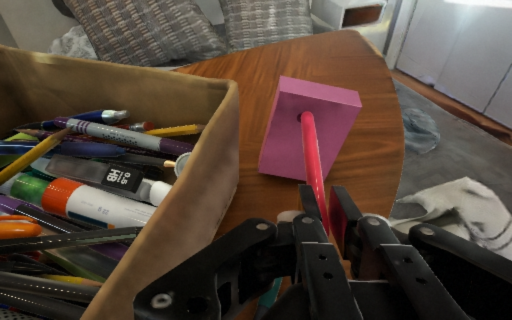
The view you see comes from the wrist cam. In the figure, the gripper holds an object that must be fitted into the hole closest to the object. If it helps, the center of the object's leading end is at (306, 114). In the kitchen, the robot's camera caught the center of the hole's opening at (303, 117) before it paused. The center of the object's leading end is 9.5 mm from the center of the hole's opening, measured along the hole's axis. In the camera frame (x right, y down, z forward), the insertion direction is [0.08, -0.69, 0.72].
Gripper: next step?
Tilt the object's tail end 4° to the near side, pivoting on its leading end. Move the object 0.0026 m left and 0.0096 m to the far side. Then push it straight in.
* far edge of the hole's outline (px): (303, 123)
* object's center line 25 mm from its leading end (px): (309, 138)
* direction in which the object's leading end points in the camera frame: [0.04, -0.73, 0.68]
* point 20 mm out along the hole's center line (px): (304, 134)
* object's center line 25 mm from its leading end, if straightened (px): (308, 136)
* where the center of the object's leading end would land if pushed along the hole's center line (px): (306, 107)
